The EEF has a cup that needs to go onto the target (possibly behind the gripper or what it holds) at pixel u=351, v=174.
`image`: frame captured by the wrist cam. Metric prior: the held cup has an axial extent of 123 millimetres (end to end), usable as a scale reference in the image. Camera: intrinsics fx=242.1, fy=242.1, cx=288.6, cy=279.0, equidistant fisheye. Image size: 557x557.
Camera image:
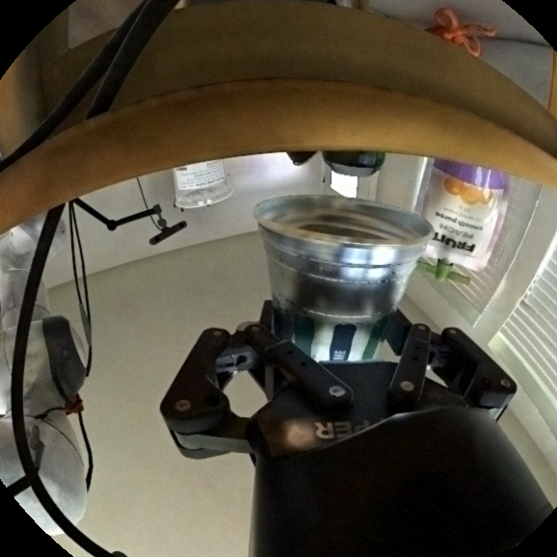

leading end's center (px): (344, 209)
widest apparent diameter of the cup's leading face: 184 px
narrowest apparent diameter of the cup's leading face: 41 px
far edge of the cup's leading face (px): (346, 196)
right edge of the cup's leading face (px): (431, 223)
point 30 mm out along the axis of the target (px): (346, 227)
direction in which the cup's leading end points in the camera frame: [0.03, -0.87, -0.49]
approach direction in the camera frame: [-0.03, -0.77, -0.64]
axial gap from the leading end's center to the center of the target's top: 19.3 mm
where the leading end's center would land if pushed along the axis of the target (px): (347, 174)
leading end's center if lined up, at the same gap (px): (348, 209)

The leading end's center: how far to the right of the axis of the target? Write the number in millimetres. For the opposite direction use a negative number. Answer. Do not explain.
-1.9

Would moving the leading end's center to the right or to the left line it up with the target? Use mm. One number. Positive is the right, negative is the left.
1.9

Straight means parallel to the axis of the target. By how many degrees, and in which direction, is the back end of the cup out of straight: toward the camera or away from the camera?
11°, toward the camera
